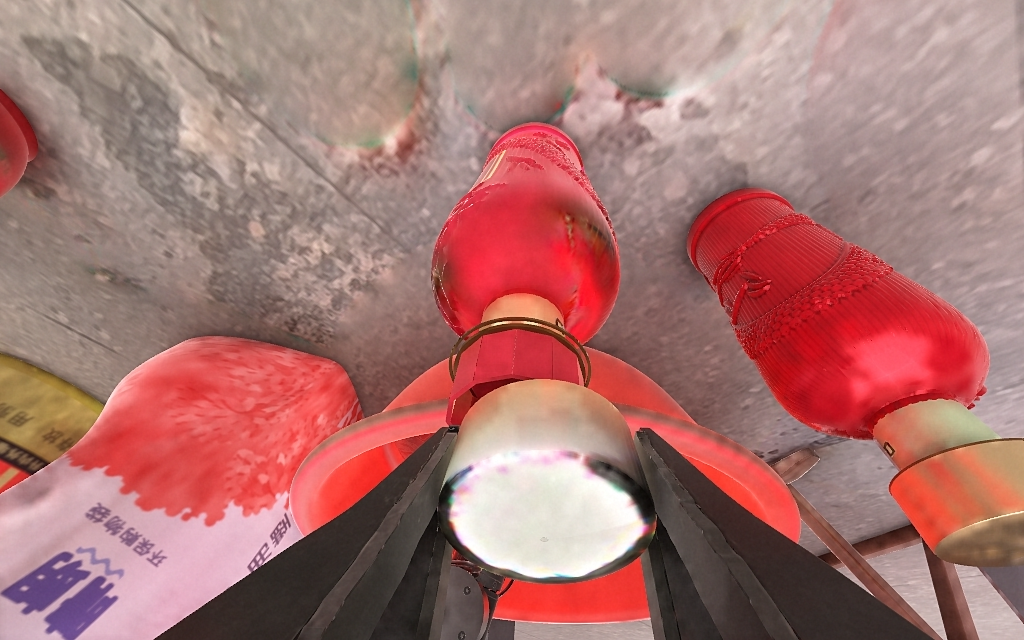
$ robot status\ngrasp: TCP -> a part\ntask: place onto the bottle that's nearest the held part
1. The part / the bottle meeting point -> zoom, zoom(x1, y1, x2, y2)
zoom(380, 310, 710, 640)
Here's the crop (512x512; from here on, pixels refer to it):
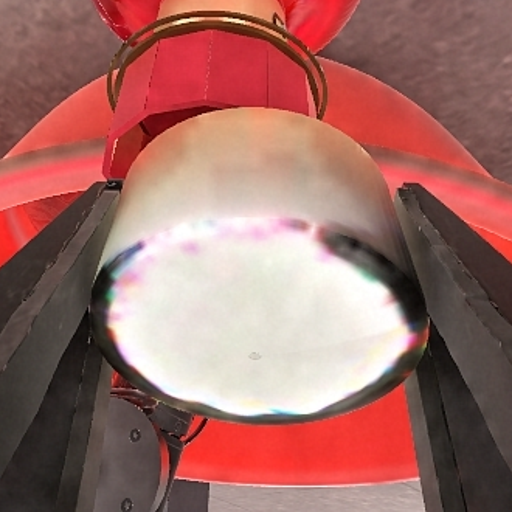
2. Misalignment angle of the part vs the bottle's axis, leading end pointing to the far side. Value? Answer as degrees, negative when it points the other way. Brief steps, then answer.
Leading end at (253, 211)
20 mm back along its center line: (253, 322)
If it were straight, that would be at (253, 334)
The difference has a component of 10.4 px to the near side
At about 3.14 px/mm, that's 10.4 / 3.14 = 3.3 mm
Its rear end leans asin(3.3 / 20) = 9° that way, so its leading end points to the far side
So: 9
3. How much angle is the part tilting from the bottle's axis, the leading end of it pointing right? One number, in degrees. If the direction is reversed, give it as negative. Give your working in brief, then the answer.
Leading end at (253, 211)
20 mm back along its center line: (253, 322)
If it were straight, that would be at (253, 334)
The difference has a component of 0.7 px left
At about 7.07 px/mm, that's 0.7 / 7.07 = 0.1 mm
Its rear end leans asin(0.1 / 20) = 0° that way
So: 0
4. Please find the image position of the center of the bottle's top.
(210, 177)
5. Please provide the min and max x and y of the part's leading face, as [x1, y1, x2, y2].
[122, 104, 390, 296]
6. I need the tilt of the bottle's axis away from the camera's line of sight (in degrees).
54
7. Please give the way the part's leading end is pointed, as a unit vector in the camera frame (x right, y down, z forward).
[0.08, -0.47, 0.88]
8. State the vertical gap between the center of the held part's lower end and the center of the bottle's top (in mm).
6.4
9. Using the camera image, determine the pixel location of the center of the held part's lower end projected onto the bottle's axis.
(208, 208)
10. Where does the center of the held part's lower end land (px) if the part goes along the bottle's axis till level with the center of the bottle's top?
(253, 179)
